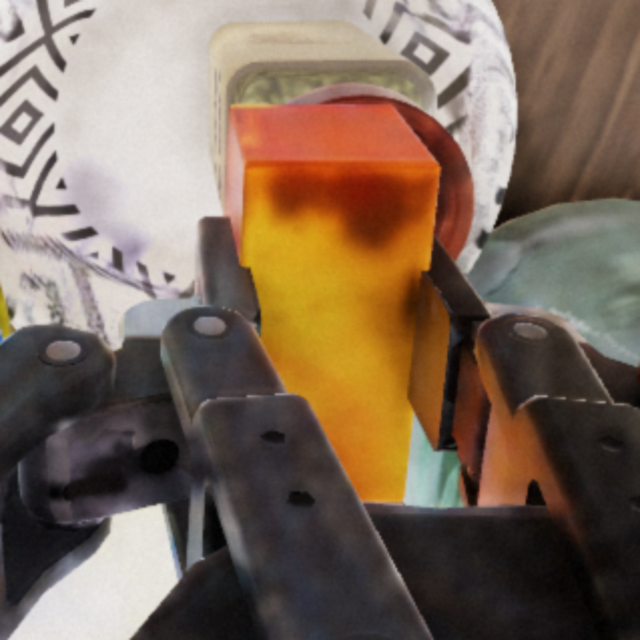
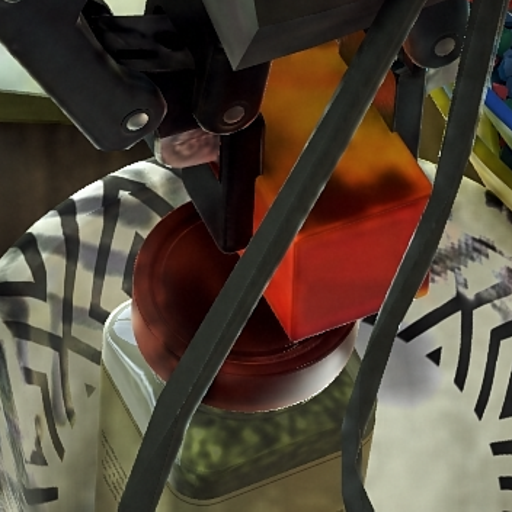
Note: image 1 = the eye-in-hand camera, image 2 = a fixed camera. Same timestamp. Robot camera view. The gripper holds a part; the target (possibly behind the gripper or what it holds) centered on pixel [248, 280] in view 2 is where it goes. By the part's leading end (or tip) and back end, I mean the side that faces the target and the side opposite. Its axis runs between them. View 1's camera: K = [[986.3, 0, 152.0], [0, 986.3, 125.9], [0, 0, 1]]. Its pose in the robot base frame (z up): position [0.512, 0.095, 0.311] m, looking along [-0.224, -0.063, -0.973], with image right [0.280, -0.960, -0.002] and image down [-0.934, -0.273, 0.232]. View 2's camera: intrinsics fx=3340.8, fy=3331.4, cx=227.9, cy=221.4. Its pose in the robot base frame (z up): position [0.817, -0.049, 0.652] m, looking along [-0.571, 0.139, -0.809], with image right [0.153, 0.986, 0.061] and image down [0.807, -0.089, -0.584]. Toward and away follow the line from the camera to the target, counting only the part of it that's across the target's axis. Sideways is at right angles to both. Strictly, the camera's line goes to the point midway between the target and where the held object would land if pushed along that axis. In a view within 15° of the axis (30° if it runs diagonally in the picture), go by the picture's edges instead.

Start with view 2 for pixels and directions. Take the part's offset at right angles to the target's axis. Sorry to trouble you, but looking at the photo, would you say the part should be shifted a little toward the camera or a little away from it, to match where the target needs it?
toward
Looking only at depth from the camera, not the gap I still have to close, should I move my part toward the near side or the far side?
Toward the near side.
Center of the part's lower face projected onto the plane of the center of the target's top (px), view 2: [289, 234]
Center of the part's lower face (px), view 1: [301, 259]
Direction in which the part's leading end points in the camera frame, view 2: [-0.01, 0.65, 0.76]
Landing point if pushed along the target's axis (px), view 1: [295, 243]
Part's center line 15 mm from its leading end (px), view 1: [315, 299]
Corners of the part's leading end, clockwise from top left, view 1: [228, 102], [394, 103], [367, 399], [218, 399]
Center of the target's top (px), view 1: [358, 209]
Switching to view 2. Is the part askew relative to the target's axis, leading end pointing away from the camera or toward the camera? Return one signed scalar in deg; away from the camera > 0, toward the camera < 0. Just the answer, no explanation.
-4
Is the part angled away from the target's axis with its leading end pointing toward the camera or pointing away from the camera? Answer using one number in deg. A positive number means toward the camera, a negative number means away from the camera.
4
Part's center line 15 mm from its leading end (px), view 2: [294, 157]
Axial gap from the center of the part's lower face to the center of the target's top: 8 mm
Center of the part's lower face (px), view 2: [292, 209]
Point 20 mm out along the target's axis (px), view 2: [255, 218]
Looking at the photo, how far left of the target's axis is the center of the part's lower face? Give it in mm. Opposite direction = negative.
-7
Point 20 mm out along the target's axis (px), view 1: [383, 247]
